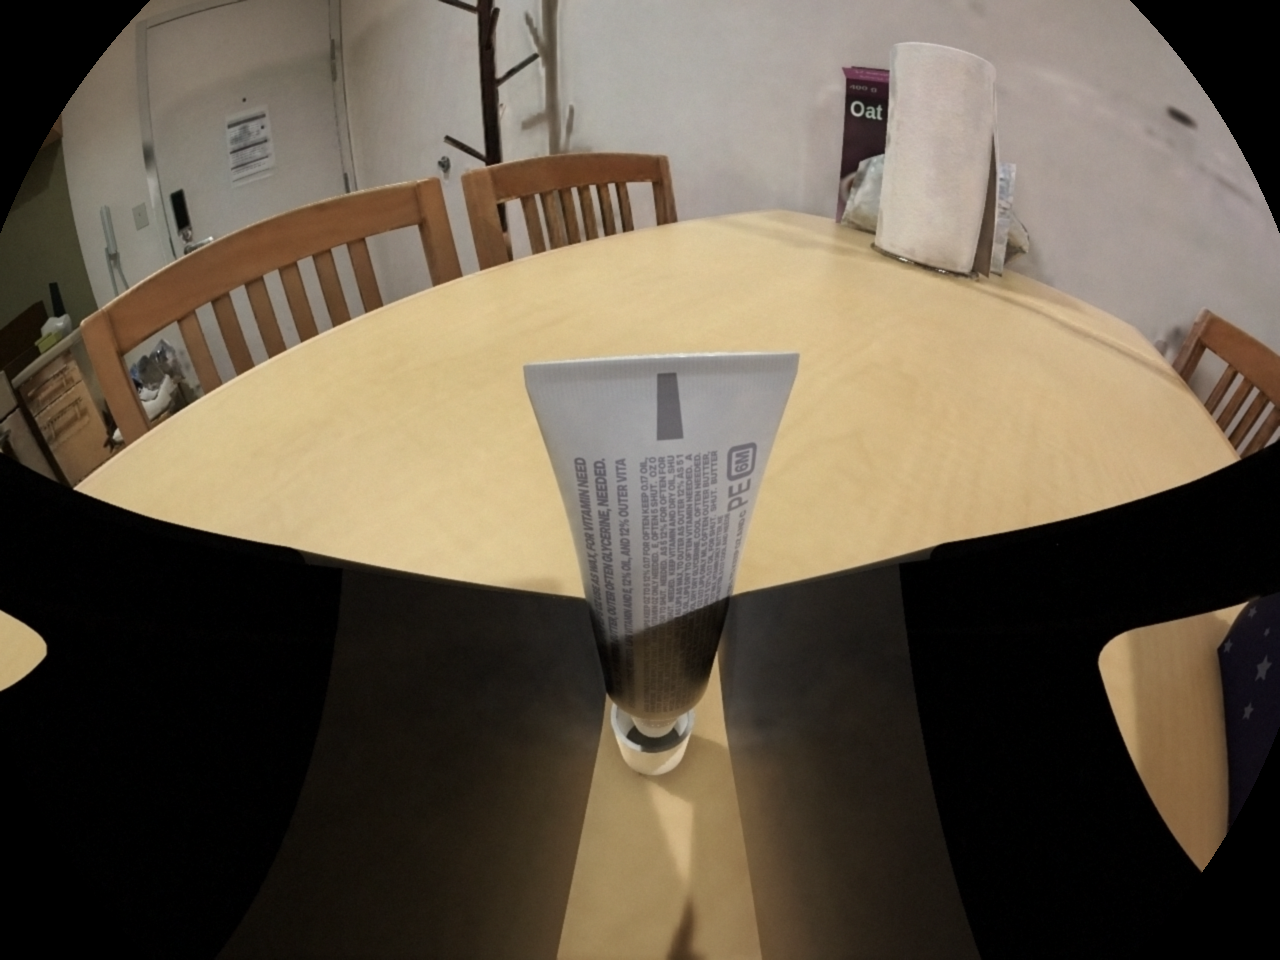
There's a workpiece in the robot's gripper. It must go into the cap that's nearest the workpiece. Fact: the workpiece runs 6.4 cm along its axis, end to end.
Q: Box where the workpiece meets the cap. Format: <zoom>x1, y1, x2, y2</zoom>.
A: <zoom>550, 610, 740, 800</zoom>
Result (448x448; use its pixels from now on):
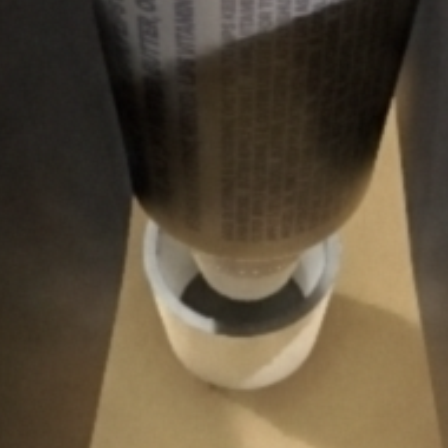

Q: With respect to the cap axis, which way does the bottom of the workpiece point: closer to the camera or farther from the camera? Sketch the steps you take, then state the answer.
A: Bottom at (246, 263)
20 mm back along its center line: (253, 118)
If it were straight, that would be at (249, 144)
The difference has a component of 26.5 px farther from the camera
At about 14.37 px/mm, that's 26.5 / 14.37 = 1.8 mm
Its rear end leans asin(1.8 / 20) = 5° that way, so its bottom points closer to the camera
=> closer

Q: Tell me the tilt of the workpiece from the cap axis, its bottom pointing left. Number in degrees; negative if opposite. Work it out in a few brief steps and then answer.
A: Bottom at (246, 263)
20 mm back along its center line: (253, 118)
If it were straight, that would be at (249, 144)
The difference has a component of 3.5 px right
At about 16.71 px/mm, that's 3.5 / 16.71 = 0.2 mm
Its rear end leans asin(0.2 / 20) = 1° that way, so its bottom points left
=> 1

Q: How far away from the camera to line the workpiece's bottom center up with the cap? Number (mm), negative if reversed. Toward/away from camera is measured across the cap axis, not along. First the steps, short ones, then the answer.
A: Bottom at (246, 263), cap at (241, 246)
Gap along the axis ≈ 1.2 mm
Pushed straight in, it lands at (246, 269)
Its miss has a component of 22.6 px closer to the camera
Scale that way ≈ 11.82 px/mm
Offset = 22.6 / 11.82 = 1.9 mm
=> 1.9

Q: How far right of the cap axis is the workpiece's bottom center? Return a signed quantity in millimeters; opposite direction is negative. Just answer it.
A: 0.4

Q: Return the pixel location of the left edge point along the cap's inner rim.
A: (156, 244)

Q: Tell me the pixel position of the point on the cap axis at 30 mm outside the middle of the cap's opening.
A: (244, 39)
